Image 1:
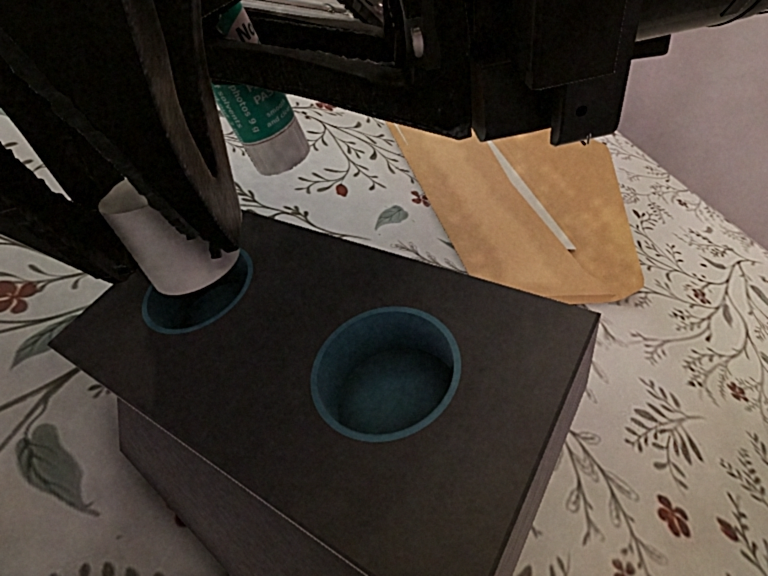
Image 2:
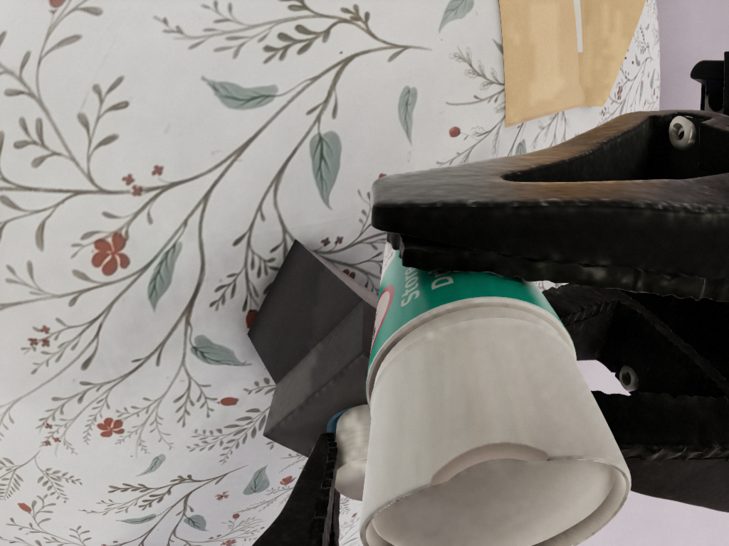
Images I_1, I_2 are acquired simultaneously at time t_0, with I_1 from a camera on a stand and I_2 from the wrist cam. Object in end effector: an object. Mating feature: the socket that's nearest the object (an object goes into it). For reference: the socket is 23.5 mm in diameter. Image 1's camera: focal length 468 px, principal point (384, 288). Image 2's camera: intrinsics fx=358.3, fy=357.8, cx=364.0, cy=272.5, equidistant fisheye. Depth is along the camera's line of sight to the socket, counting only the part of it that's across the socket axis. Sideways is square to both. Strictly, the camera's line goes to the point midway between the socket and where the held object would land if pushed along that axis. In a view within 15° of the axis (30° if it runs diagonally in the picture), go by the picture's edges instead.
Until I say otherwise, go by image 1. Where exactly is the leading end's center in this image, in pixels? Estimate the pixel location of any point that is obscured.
(197, 265)
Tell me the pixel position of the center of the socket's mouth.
(197, 285)
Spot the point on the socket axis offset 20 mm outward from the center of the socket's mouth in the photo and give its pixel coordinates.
(143, 217)
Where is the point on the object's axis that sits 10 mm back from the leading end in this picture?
(174, 228)
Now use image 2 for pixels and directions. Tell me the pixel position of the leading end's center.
(369, 428)
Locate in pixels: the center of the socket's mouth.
(368, 431)
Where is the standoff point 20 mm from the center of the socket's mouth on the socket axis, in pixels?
(368, 487)
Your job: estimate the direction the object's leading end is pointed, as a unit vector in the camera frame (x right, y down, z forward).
[0.00, -0.35, 0.94]
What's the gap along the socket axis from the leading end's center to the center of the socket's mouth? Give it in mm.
1.9 mm
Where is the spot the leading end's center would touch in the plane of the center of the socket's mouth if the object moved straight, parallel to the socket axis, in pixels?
(369, 423)
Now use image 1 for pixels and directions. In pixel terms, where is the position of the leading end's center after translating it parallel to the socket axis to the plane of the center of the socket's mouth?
(201, 270)
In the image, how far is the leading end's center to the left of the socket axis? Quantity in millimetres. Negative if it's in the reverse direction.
-2.7
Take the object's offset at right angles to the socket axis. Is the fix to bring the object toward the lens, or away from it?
Toward the lens, 3.6 mm.
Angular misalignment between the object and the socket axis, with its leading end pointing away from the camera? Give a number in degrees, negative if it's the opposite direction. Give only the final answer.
-6
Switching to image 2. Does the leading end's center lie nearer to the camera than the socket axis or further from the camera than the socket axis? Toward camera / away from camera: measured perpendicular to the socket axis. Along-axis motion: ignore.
nearer
